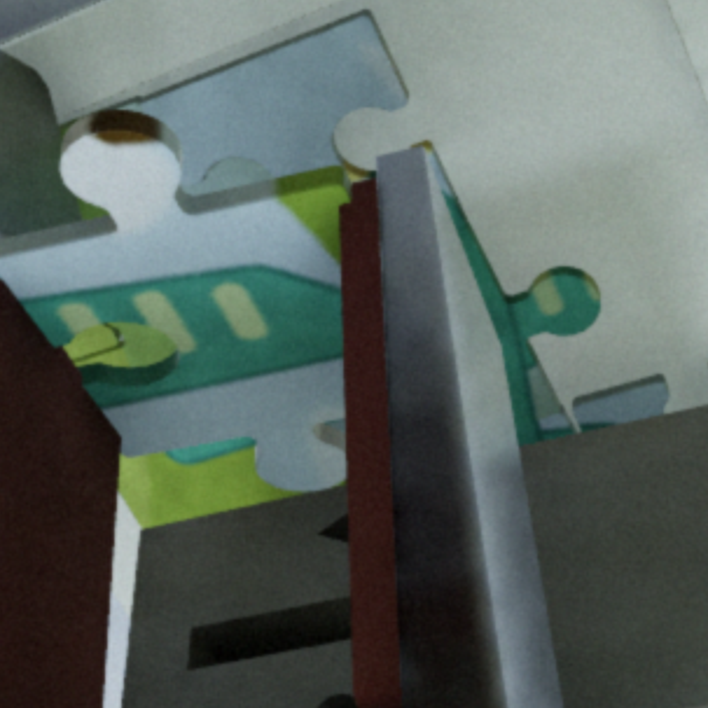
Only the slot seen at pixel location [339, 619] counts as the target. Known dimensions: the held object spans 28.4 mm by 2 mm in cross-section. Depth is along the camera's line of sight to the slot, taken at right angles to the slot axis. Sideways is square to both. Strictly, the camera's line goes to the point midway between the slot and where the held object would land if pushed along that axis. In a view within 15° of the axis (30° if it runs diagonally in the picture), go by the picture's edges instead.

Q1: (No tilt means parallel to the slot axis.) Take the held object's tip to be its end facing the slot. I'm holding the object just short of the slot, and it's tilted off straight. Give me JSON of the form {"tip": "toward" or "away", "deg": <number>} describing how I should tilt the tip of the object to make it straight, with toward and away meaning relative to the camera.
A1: {"tip": "toward", "deg": 8}
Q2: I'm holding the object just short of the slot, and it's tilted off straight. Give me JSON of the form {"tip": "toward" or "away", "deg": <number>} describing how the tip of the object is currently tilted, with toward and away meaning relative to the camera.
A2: {"tip": "away", "deg": 8}
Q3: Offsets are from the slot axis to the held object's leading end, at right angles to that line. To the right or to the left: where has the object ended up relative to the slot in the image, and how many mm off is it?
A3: To the right, 5 mm
